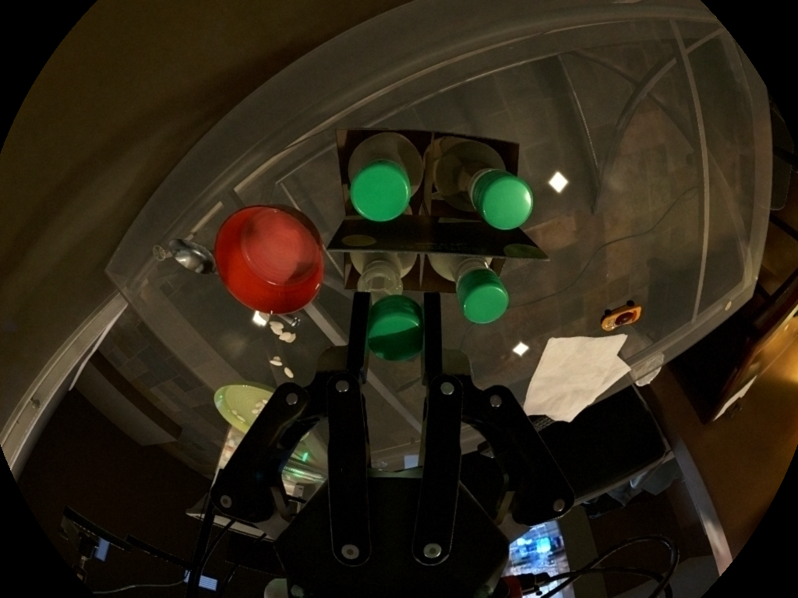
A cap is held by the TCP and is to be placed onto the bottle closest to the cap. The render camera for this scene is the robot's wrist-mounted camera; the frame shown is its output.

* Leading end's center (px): (396, 317)
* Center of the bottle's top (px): (378, 304)
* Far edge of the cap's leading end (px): (394, 340)
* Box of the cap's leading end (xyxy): [368, 293, 423, 339]
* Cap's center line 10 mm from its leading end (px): (396, 329)
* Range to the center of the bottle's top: 14.9 cm
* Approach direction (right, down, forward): [-0.01, -0.55, 0.84]
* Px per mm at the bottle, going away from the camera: 1.6
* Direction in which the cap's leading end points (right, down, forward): [-0.01, -0.47, 0.88]
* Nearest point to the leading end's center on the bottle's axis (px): (377, 320)
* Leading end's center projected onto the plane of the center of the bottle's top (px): (396, 301)
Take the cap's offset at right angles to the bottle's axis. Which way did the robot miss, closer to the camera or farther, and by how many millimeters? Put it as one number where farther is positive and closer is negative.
-2 mm
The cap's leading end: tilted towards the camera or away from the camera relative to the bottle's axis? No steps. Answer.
Away
